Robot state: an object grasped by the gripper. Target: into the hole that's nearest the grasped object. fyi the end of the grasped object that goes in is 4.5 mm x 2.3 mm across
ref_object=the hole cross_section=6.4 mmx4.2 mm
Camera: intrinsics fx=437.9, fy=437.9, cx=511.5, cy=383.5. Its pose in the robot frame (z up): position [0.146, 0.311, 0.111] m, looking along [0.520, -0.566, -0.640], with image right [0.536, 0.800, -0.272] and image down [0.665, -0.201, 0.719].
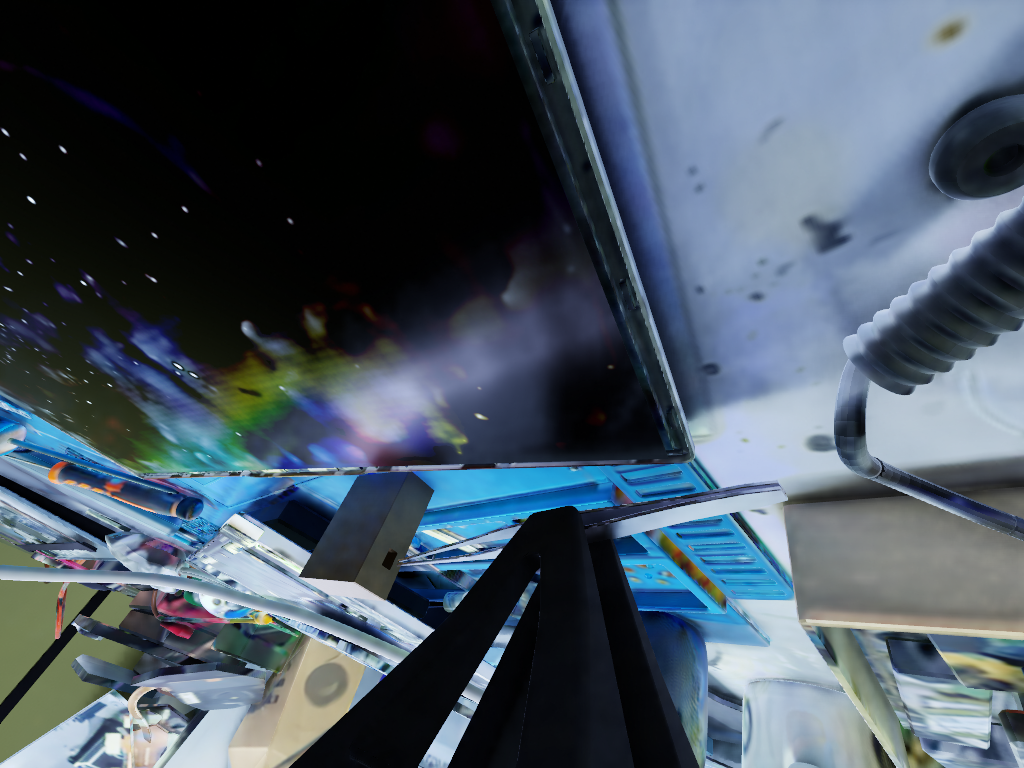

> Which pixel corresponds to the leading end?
[397, 562]

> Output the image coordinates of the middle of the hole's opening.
[389, 558]

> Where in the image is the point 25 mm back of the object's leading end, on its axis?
[447, 553]

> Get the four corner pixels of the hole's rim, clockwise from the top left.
[389, 547], [397, 553], [389, 570], [381, 565]

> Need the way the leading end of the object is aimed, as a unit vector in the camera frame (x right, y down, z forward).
[-0.77, 0.34, 0.54]

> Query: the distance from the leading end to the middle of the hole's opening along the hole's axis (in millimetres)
3.6

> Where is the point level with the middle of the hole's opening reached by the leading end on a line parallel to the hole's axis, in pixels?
[391, 562]

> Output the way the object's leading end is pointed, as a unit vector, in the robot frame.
[0.10, -0.99, 0.11]

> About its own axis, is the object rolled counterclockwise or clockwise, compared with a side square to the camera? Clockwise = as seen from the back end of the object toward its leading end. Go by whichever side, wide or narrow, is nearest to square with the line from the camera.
Clockwise

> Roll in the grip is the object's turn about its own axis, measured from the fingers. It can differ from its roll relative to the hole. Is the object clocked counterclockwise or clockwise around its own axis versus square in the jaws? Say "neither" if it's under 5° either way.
Counterclockwise

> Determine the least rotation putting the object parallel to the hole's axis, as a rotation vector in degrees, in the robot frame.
[6, 0, -6]

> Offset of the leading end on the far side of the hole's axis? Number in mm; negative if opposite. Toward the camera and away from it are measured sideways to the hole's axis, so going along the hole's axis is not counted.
0.8

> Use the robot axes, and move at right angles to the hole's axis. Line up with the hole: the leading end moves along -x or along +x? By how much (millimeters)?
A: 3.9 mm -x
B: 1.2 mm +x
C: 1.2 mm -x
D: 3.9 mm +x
C

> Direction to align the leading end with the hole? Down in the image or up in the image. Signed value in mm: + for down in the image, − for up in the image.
-1.2

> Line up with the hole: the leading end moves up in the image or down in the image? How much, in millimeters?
1.2 mm up

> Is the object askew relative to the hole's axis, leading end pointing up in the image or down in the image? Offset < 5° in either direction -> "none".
Down
